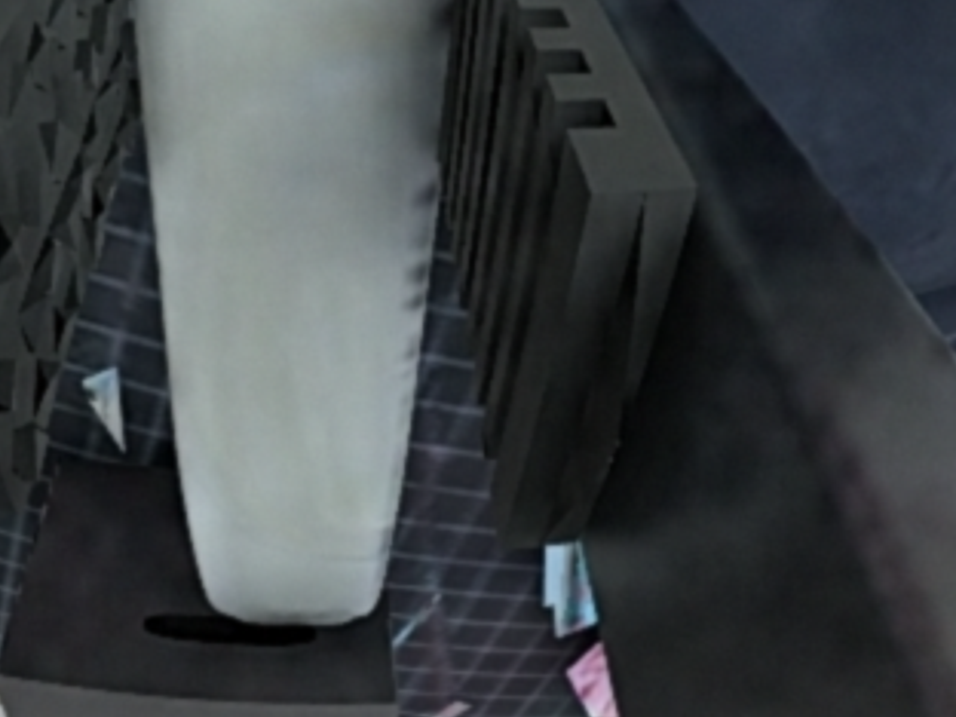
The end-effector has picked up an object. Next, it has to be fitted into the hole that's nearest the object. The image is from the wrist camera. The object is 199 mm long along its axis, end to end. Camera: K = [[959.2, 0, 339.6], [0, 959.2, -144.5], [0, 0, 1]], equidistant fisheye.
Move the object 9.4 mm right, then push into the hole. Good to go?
No. That move goes the wrong way. Tilt the object's back end 15 degrees to the far side, pivoting on its leading end. Move the object 9.4 mm left. Then push it straight in.
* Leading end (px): (292, 620)
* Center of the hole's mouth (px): (229, 630)
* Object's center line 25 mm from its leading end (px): (293, 552)
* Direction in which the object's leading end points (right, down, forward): [-0.04, 0.92, 0.38]
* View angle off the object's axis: 22 degrees
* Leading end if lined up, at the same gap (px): (228, 617)
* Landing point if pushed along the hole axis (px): (292, 633)
